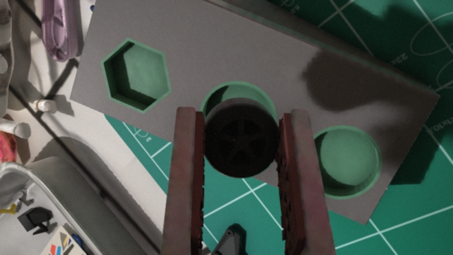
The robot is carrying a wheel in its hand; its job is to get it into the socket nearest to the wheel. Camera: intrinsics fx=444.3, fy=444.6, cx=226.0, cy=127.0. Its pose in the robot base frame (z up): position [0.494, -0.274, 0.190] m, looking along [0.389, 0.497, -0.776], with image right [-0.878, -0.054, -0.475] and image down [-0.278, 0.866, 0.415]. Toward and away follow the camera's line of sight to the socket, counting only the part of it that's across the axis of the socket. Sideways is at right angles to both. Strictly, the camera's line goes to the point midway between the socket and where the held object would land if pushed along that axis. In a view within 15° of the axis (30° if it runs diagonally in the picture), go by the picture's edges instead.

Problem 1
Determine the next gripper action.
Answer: Swing the wheel's tail end 9° left and 7° away from the camera, pivoting on its leading end. Shift the wheel 0.003 m left and 0.006 m away from the camera. Then push it straight in.
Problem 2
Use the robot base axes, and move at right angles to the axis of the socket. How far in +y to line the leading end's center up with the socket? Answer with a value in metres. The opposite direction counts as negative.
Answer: 0.005
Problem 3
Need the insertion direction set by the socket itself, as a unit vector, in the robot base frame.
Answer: [0.31, 0.20, -0.93]
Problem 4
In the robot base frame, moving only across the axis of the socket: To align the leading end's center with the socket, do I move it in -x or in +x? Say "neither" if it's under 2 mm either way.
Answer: +x
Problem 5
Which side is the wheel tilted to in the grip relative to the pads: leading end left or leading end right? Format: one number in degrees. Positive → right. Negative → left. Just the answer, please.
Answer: 0
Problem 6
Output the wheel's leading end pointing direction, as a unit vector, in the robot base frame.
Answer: [0.47, 0.27, -0.84]
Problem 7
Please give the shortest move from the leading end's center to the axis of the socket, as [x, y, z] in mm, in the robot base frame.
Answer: [3.8, 4.9, 2.3]
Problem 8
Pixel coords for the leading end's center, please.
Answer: [239, 133]
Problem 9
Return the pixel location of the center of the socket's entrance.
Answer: [237, 119]
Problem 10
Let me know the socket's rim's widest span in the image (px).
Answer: 72 px
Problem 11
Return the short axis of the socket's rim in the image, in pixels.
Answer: 68 px
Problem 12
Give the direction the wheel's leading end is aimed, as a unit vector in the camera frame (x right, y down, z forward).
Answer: [-0.03, -0.25, 0.97]
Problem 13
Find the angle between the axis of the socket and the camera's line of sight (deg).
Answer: 18°
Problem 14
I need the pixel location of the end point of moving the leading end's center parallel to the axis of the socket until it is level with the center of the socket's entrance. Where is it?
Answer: [249, 108]
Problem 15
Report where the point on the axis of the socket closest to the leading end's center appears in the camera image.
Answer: [224, 145]
